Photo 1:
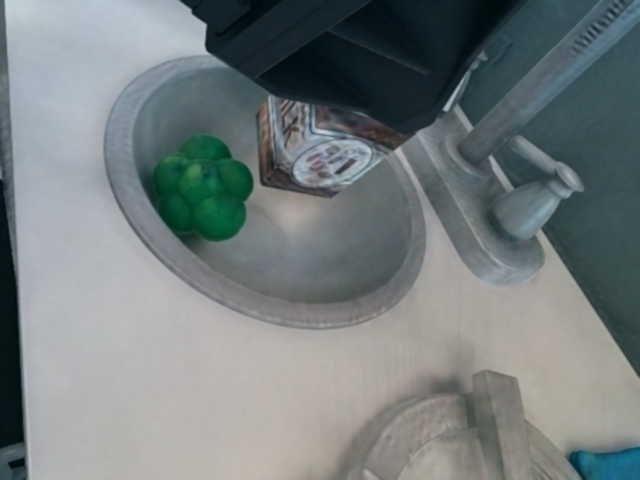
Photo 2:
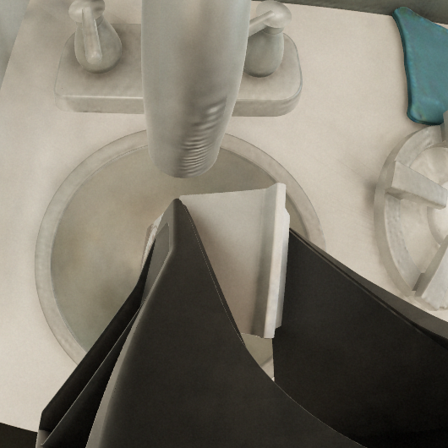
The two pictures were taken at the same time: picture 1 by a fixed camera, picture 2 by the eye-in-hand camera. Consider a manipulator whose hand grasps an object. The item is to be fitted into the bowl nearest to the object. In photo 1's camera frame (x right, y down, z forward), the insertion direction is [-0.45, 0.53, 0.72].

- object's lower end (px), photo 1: [294, 156]
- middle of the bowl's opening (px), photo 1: [291, 168]
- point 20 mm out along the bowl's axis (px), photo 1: [309, 139]
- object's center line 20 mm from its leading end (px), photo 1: [317, 133]
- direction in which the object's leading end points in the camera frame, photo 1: [-0.53, 0.34, 0.77]
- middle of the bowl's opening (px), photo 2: [182, 267]
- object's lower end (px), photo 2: [179, 268]
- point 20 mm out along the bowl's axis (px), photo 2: [183, 268]
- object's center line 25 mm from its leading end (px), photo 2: [191, 268]
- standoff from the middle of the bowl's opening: 6.7 mm
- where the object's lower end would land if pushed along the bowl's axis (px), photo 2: [178, 268]
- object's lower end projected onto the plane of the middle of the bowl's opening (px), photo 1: [289, 165]
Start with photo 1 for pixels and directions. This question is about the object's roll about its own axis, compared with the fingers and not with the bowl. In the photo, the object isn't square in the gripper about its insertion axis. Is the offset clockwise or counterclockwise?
Counterclockwise
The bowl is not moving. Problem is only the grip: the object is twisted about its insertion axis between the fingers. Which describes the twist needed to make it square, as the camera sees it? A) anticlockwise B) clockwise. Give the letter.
B
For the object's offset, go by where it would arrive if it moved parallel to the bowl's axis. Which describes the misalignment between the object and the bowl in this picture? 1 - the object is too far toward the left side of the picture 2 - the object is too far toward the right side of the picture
1
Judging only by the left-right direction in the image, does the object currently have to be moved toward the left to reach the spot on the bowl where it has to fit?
No
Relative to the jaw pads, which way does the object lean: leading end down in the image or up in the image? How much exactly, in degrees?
4 degrees down
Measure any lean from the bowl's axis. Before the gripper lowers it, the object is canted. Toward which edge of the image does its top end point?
Right
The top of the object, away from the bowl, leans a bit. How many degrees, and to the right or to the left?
9° to the right
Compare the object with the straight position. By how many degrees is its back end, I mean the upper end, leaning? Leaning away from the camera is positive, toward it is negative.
-8°
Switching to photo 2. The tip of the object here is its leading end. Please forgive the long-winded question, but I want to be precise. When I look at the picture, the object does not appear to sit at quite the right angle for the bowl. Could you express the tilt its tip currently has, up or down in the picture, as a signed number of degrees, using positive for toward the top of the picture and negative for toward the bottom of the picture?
-2°
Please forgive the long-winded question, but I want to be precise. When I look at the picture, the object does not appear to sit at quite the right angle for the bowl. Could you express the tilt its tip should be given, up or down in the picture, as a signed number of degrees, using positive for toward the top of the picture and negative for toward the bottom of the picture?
+2°
